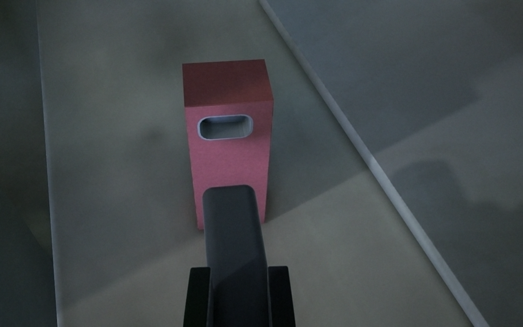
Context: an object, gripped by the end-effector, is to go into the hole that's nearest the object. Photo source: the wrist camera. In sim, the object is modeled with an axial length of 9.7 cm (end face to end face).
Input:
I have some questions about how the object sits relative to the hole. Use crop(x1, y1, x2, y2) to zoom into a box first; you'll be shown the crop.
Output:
crop(80, 7, 400, 327)
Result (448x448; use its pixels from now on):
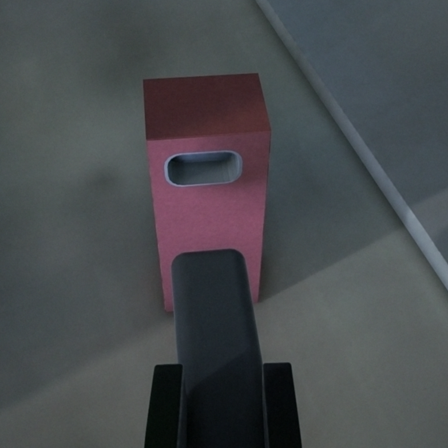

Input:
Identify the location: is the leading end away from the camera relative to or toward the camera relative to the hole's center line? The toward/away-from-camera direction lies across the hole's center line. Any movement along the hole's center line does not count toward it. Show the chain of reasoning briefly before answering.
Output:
Leading end at (207, 257), hole at (203, 168)
Gap along the axis ≈ 33.2 mm
Pushed straight in, it lands at (198, 183)
Its miss has a component of 13.8 px away from the camera
Scale that way ≈ 1.98 px/mm
Offset = 13.8 / 1.98 = 7.0 mm
Answer: away

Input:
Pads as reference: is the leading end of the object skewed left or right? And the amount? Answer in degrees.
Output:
6° left

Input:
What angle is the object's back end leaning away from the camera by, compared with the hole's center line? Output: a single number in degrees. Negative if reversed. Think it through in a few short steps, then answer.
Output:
Leading end at (207, 257)
50 mm back along its center line: (224, 399)
If it were straight, that would be at (224, 400)
The difference has a component of 1.0 px toward the camera
At about 1.6 px/mm, that's 1.0 / 1.6 = 0.6 mm
Its back end leans asin(0.6 / 50) = 1° that way, so its leading end points away from the camera
Answer: -1

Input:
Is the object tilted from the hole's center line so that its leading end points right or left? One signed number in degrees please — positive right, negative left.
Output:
0
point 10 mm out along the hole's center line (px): (206, 189)
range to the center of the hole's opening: 23.6 cm
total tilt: 1°
